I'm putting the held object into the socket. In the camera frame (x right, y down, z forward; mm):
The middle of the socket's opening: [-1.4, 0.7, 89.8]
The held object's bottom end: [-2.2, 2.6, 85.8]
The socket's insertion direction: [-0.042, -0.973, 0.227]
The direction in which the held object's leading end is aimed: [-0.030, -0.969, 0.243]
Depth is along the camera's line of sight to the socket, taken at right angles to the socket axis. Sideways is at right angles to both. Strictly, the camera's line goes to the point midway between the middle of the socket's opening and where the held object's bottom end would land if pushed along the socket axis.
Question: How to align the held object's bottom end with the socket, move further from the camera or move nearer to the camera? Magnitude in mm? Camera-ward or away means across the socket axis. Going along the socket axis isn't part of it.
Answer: further, 3.4 mm
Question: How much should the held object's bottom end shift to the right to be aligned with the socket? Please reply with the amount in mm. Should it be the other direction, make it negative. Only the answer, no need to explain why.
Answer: 1.0
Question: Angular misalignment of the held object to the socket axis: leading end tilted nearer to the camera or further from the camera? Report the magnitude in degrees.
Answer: further, 1°
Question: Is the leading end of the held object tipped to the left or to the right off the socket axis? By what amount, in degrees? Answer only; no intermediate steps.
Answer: right, 1°
